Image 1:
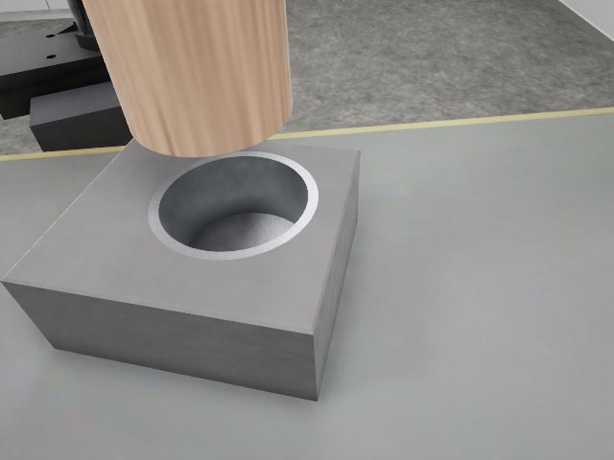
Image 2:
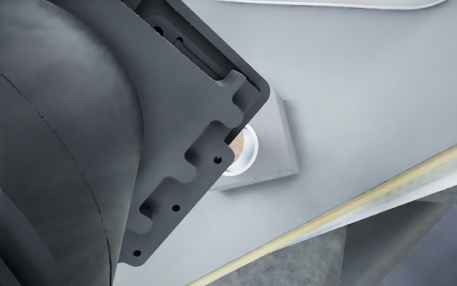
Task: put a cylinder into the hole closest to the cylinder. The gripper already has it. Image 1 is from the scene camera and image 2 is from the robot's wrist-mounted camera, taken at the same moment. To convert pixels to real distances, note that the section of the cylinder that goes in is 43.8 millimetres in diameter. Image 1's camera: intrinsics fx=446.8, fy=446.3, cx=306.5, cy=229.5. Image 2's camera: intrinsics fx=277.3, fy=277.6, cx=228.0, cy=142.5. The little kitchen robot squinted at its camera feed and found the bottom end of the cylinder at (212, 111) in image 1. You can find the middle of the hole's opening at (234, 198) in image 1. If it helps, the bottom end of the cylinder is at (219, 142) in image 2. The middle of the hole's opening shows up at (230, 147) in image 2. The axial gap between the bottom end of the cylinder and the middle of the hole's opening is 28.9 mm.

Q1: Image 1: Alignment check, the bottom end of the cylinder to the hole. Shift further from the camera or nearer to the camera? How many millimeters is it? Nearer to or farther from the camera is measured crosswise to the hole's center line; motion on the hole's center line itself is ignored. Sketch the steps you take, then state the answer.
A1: Image 1: leading end at (212, 111), hole at (234, 198)
Image 2: leading end at (219, 142), hole at (230, 147)
Let g be the gap along the axis, d the offset away from image 1's camera, and s the offset to the right in image 1
s ≈ -1.0 mm
In image 1 it looks 24.1 mm out along the axis: 0.79 g + 0.62 d = 24.1
In image 2 it looks 9.9 mm out along the axis: 0.42 g - 0.8 d + 0.42 s = 9.9
Solving: g = 28.8 mm, d = 2.2 mm
Final answer: 2.2 mm nearer
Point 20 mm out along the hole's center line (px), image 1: (222, 143)
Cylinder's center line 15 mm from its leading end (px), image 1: (200, 57)
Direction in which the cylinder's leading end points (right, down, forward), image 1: [0.04, 0.71, 0.70]
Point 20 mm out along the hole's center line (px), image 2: (221, 143)
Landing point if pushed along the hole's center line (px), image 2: (232, 148)
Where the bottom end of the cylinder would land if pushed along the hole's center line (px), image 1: (229, 194)
